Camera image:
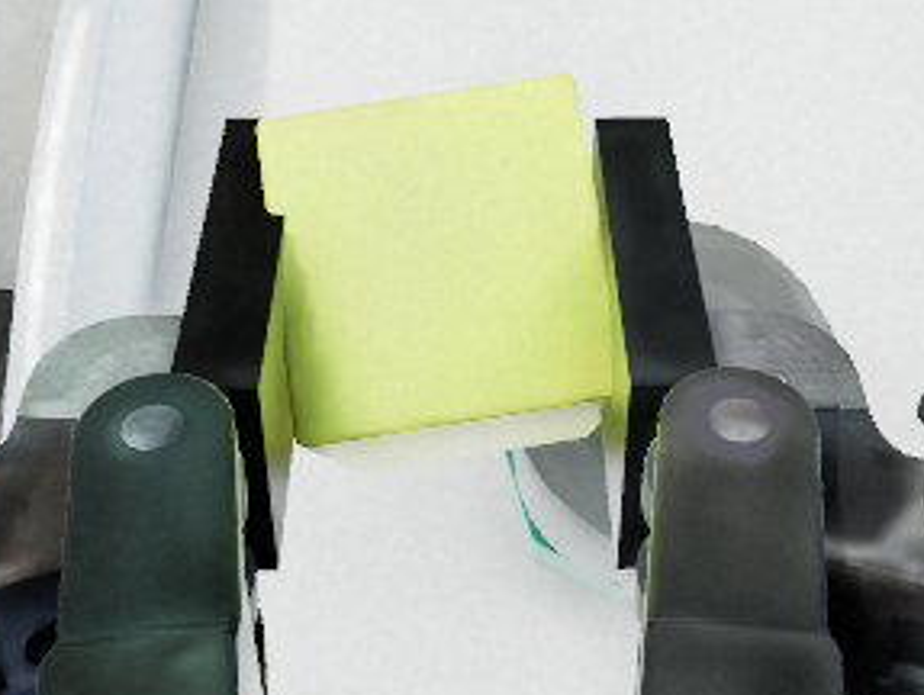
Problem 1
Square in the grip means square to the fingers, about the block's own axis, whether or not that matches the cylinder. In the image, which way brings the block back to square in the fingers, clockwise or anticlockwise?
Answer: clockwise

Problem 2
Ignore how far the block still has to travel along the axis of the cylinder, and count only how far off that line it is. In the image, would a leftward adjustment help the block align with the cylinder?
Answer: No

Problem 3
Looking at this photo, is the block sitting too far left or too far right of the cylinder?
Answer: It's sitting too far left.

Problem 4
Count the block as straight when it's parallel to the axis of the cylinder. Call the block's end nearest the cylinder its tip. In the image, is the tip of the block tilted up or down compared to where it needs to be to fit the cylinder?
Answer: up

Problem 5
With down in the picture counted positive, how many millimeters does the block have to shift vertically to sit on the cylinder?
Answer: 4.7 mm
